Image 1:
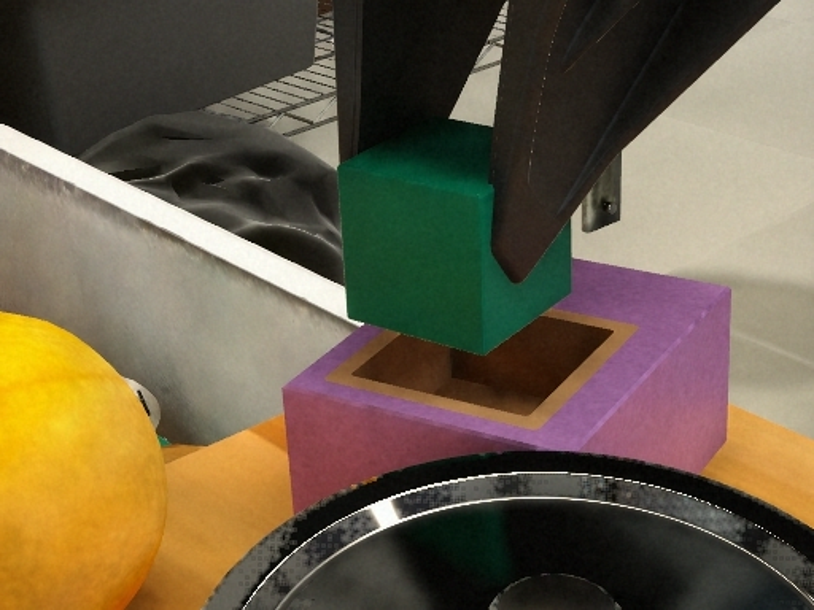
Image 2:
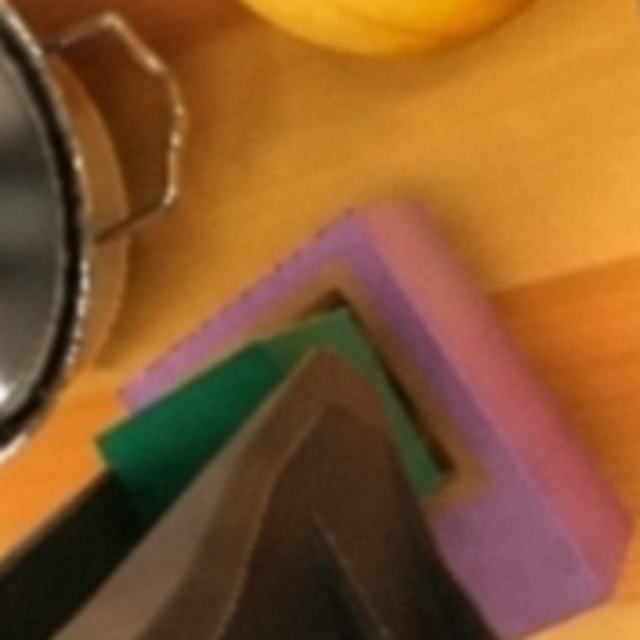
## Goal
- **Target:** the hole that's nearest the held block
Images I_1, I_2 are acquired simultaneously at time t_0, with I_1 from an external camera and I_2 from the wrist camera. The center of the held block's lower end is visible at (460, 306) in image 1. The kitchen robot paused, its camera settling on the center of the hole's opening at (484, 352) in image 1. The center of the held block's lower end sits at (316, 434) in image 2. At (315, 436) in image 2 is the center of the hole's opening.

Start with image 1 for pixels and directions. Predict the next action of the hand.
Turn the held block 5 degrees anticlockwise, as seen from its tail end. Move the held block 3.9 mm to the right and 2.3 mm nearer to the camera. Then guide it straight in.
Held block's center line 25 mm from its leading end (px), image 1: (455, 174)
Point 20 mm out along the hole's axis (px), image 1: (480, 249)
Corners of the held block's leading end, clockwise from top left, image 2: (199, 391), (346, 304), (444, 482), (288, 553)
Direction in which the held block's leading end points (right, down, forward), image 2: [0.41, -0.22, 0.89]
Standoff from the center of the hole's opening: 8.1 mm
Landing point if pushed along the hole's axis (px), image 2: (336, 422)
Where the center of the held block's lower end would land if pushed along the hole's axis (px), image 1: (462, 347)
